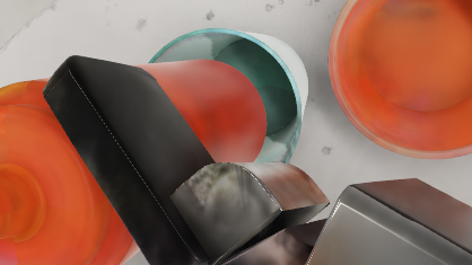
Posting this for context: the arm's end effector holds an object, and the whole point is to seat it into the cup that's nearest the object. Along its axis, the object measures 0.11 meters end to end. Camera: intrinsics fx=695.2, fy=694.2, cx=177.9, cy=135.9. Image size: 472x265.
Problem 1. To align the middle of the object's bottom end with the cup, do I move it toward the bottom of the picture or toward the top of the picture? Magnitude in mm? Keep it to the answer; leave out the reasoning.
Up, 1.0 mm
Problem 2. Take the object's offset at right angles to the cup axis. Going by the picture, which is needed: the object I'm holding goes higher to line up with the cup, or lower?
higher
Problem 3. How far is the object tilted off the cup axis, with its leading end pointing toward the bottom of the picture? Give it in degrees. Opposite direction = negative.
-1
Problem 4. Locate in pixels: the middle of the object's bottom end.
[205, 121]
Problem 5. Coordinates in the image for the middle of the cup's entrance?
[213, 116]
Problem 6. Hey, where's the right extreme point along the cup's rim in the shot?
[298, 120]
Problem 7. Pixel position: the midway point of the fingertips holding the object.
[15, 144]
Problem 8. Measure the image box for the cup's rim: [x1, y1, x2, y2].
[135, 32, 296, 196]
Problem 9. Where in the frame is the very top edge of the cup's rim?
[214, 31]
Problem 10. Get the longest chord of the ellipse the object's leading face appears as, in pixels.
125 px
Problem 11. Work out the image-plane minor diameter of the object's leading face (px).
119 px
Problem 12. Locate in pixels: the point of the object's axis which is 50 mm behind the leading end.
[143, 164]
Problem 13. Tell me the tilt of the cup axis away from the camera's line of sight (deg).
16 deg
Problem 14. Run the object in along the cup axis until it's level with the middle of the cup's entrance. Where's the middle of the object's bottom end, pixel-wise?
[208, 119]
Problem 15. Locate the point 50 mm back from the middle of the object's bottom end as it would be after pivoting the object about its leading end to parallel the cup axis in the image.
[144, 161]
